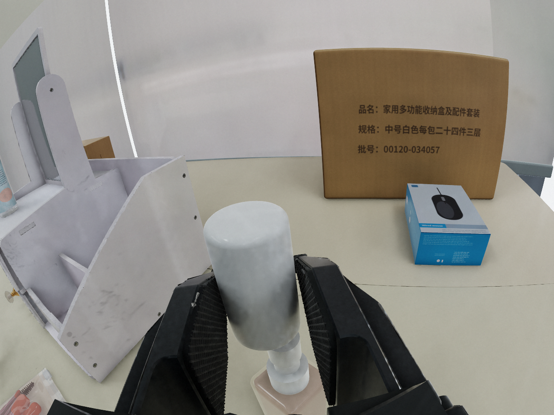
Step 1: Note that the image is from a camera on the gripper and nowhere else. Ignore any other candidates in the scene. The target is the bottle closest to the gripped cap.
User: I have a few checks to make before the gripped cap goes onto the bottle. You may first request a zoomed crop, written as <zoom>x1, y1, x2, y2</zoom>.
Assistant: <zoom>120, 170, 360, 410</zoom>
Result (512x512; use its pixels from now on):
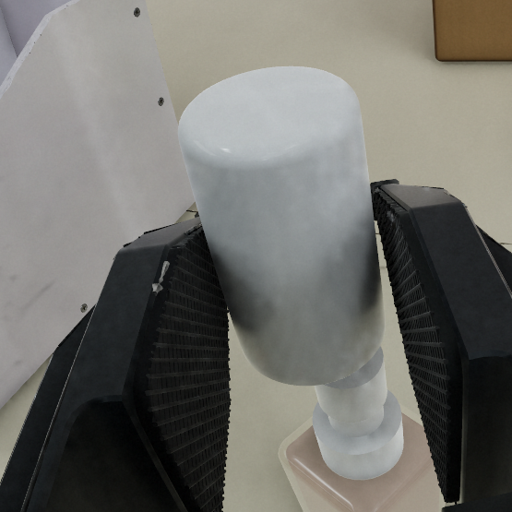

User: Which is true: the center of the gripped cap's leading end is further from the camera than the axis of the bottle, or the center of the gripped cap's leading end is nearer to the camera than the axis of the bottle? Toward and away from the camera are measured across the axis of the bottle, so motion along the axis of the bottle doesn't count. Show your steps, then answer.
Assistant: Bottom at (312,328), bottle at (345,355)
Gap along the axis ≈ 17.6 mm
Pushed straight on, it lands at (325,385)
Its miss has a component of 25.4 px nearer to the camera
Scale that way ≈ 4.23 px/mm
Offset = 25.4 / 4.23 = 6.0 mm
So: Nearer

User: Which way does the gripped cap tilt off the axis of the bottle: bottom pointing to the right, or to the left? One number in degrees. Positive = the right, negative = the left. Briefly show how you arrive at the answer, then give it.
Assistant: Bottom at (312,328)
30 mm back along its center line: (281,183)
If it were straight, that would be at (280,186)
The difference has a component of 1.1 px to the right
At about 7.52 px/mm, that's 1.1 / 7.52 = 0.1 mm
Its top leans asin(0.1 / 30) = 0° that way
So: 0

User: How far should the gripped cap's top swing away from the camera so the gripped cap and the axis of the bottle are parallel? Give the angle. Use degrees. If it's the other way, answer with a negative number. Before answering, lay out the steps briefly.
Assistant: Bottom at (312,328)
30 mm back along its center line: (281,183)
If it were straight, that would be at (280,186)
The difference has a component of 3.2 px further from the camera
At about 4.49 px/mm, that's 3.2 / 4.49 = 0.7 mm
Its top leans asin(0.7 / 30) = 1° that way, so its bottom points nearer to the camera
So: -1

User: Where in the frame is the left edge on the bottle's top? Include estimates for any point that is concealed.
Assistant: (307,363)

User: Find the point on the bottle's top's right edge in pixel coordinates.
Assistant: (382,348)

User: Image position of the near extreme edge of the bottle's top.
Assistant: (352,385)

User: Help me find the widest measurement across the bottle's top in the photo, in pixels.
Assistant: 76 px

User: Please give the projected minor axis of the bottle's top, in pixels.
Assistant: 59 px

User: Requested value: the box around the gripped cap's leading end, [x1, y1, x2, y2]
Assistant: [240, 277, 385, 387]
